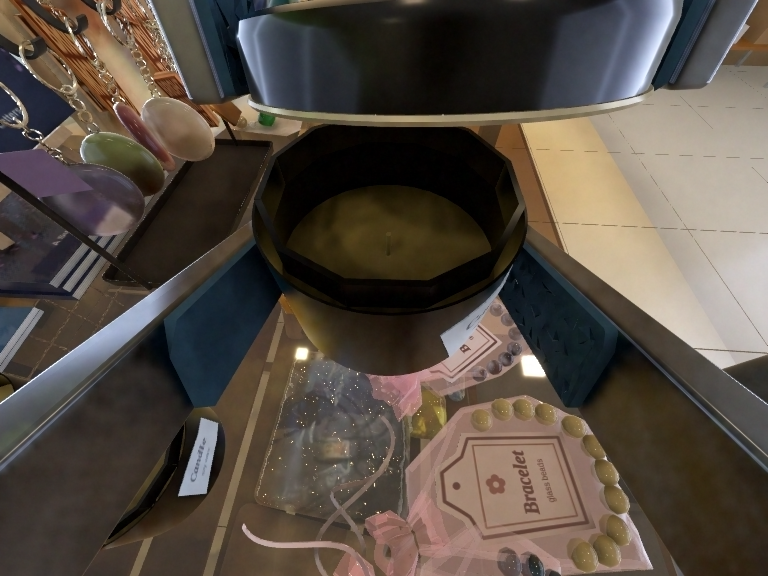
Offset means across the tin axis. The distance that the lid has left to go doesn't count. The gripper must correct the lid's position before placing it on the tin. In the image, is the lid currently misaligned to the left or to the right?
To the right
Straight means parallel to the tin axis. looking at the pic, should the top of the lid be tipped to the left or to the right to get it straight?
right
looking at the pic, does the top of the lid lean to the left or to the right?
left
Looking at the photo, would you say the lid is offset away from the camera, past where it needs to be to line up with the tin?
Yes
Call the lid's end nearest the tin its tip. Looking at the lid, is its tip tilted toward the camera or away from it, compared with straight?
toward
